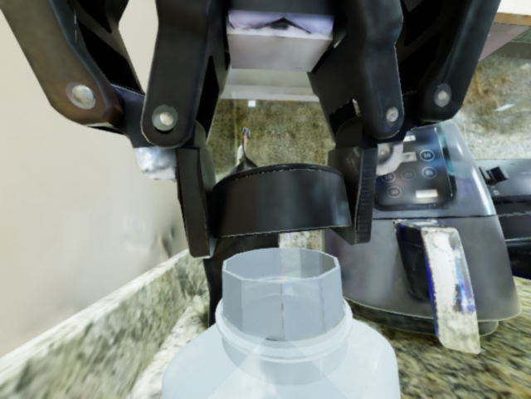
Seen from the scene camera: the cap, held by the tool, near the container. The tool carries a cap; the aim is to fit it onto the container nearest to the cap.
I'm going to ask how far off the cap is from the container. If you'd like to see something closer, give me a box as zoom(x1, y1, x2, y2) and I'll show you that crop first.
zoom(190, 90, 430, 330)
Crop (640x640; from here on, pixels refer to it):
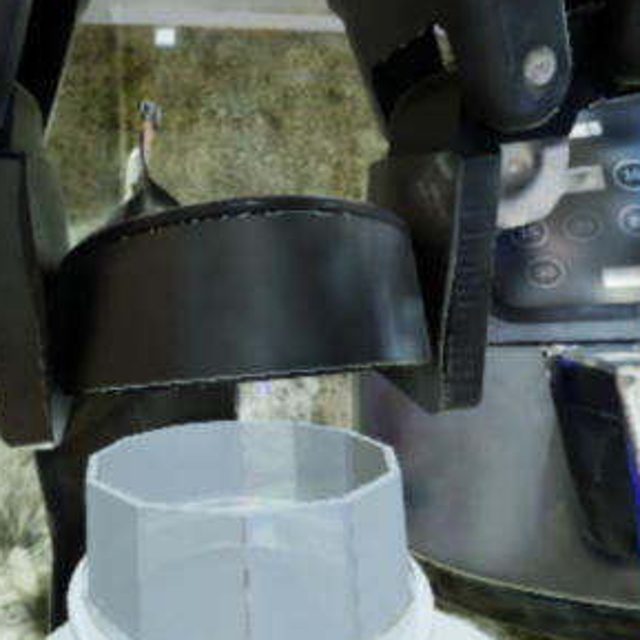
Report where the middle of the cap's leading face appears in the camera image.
[240, 381]
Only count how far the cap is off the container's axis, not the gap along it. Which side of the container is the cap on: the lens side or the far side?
the lens side
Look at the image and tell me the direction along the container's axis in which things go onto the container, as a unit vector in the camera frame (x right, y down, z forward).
[0.04, 1.00, -0.08]
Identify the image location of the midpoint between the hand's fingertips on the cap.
[242, 421]
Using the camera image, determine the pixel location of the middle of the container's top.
[237, 451]
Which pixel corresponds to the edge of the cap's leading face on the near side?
[240, 376]
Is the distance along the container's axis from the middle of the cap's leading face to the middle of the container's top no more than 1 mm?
No
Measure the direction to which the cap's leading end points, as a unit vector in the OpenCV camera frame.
[0.08, 0.97, -0.22]
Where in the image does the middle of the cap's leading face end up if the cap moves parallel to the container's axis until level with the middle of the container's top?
[244, 458]
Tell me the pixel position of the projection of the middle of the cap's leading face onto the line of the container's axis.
[233, 378]
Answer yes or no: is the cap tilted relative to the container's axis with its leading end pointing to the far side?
No
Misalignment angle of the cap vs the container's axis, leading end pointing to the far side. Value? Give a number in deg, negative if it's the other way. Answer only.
-8
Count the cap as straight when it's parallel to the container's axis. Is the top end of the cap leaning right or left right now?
Left
